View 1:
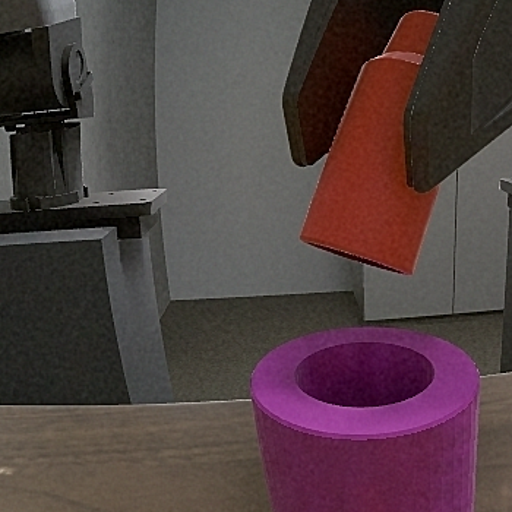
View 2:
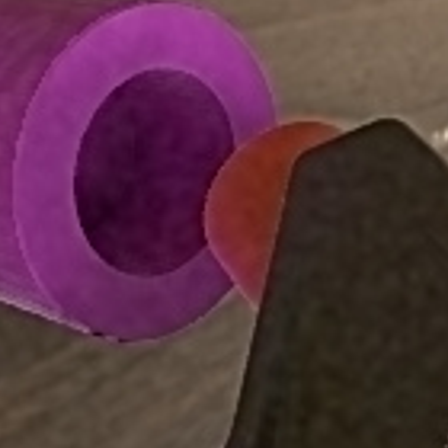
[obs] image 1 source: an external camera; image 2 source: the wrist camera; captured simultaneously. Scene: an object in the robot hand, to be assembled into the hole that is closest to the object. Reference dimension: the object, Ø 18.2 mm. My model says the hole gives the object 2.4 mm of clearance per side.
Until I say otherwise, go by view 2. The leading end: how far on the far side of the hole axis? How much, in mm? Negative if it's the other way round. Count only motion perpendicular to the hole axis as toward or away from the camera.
+0.7

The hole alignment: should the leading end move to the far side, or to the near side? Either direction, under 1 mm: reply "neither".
neither

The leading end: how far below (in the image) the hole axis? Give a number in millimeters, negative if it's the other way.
-0.3

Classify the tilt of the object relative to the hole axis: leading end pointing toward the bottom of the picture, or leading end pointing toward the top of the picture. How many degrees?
24° up

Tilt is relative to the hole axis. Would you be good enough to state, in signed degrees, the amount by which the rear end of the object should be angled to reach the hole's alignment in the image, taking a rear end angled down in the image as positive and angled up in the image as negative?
-24°

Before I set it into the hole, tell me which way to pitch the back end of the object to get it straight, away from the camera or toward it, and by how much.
Away from the camera by 12°
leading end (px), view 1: (355, 258)
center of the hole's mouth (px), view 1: (364, 371)
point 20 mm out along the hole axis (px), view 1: (360, 251)
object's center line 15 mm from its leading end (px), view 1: (385, 165)
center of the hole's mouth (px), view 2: (158, 173)
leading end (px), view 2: (286, 199)
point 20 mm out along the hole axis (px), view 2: (288, 202)
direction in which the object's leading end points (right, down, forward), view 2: [-0.49, -0.44, 0.75]
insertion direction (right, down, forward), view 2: [-0.77, -0.10, 0.62]
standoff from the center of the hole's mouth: 19.0 mm
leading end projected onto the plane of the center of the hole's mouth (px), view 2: (163, 171)
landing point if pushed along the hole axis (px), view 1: (359, 371)

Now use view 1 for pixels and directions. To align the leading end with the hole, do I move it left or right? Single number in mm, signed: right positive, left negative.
+0.8

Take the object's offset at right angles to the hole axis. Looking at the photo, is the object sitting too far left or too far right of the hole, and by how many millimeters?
Too far left, 0.8 mm
